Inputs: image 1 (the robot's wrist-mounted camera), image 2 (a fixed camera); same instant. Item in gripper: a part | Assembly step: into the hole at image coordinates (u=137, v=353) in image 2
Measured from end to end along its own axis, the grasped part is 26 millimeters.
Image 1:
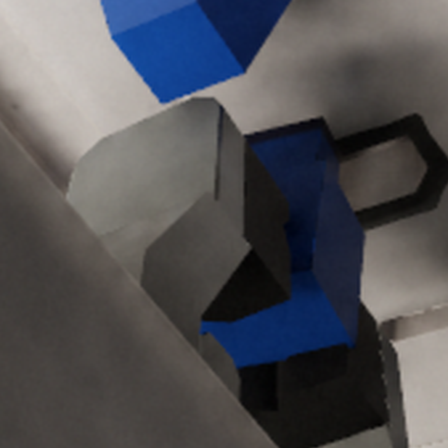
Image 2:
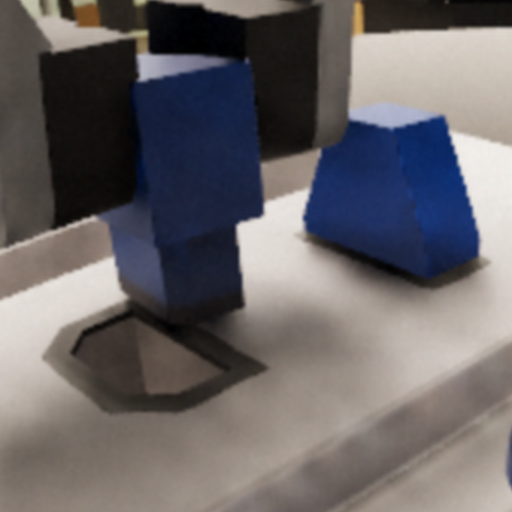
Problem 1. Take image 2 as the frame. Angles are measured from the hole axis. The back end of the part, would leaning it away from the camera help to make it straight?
No
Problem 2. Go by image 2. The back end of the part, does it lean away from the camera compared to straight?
Yes
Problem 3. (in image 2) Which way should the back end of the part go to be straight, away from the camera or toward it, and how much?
Toward the camera, 2 degrees.
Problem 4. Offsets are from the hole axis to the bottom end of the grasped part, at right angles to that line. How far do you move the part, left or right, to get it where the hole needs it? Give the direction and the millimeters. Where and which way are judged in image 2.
5 mm left
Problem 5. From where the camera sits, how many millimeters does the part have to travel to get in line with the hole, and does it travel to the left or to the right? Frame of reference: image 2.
5 mm, to the left
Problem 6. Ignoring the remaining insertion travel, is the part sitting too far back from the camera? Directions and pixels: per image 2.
Yes.
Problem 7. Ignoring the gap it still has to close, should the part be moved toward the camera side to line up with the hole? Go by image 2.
Yes
